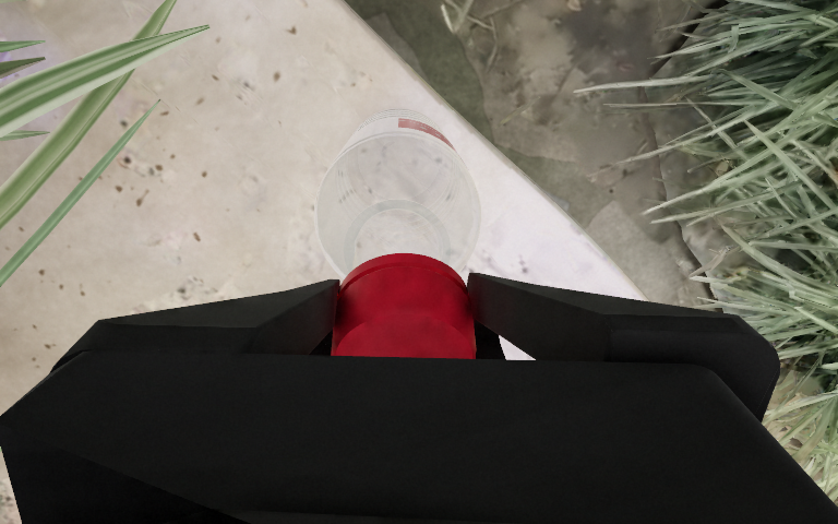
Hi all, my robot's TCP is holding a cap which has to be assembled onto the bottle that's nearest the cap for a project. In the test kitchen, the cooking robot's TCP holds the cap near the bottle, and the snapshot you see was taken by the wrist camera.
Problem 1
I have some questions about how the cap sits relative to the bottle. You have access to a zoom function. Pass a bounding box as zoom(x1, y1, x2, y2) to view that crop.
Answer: zoom(240, 180, 480, 420)
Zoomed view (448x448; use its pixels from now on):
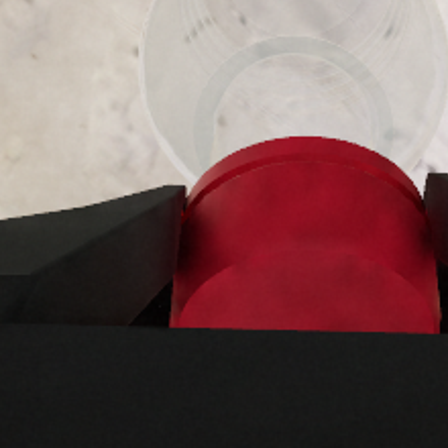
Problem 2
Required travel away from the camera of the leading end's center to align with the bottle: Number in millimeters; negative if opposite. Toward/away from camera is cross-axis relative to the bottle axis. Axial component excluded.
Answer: 0
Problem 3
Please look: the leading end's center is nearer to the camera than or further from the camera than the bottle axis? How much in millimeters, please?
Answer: 0 mm
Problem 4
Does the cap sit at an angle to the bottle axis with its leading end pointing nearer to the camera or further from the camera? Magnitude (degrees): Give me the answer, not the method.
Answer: Nearer, 21°
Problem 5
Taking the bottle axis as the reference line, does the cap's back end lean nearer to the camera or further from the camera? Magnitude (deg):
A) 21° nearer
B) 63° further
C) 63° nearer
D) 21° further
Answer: D
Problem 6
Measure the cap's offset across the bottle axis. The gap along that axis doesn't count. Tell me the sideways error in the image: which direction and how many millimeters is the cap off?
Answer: Right, 2 mm
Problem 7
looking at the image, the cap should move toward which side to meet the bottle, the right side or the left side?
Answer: the left side
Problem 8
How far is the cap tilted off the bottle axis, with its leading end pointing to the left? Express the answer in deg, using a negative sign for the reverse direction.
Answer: 0
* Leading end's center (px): (304, 231)
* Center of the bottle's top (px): (293, 168)
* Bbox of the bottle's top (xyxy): [209, 88, 376, 244]
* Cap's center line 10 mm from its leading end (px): (305, 289)
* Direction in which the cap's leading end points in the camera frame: [-0.03, -0.64, 0.76]
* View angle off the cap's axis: 44°
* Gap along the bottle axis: 24 mm
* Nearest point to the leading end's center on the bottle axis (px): (291, 232)
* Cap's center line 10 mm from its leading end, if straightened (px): (305, 265)
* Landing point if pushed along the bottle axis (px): (304, 167)
